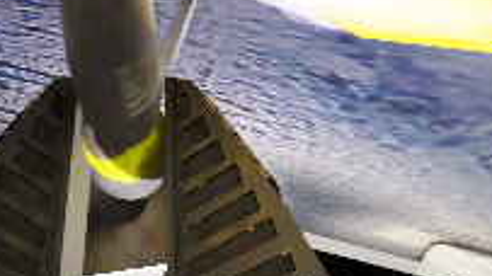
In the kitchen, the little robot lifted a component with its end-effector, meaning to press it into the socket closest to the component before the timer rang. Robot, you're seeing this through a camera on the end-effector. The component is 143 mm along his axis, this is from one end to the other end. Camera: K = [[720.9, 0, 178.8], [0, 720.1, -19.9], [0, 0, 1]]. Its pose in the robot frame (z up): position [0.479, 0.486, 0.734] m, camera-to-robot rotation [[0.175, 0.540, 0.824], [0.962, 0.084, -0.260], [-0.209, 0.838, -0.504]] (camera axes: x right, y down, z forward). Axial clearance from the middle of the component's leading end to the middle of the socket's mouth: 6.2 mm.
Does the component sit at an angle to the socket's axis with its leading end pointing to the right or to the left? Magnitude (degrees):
5° right
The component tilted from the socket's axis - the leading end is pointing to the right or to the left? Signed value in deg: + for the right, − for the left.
5
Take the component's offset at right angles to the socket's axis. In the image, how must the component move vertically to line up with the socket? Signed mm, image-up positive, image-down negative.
-2 mm
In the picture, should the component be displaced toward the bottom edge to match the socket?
Yes
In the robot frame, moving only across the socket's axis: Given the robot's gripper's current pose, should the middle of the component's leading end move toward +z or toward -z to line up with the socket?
+z
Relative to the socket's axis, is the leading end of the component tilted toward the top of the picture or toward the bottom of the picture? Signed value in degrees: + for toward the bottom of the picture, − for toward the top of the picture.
1
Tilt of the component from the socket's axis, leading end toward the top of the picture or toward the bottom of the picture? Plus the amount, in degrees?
1° down
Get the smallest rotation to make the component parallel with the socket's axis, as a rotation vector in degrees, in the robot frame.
[0, 0, -5]
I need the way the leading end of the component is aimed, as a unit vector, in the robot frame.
[0.98, -0.20, 0.01]
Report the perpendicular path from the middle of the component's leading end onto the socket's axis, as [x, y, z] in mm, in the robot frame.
[-0.9, -2.9, 3.1]
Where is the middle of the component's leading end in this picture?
(128, 164)
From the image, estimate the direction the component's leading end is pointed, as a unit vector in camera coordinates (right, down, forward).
[-0.02, 0.52, 0.86]
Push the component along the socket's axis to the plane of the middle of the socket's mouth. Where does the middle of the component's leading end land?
(126, 172)
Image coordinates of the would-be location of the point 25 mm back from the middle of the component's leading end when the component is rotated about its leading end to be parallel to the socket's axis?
(136, 123)
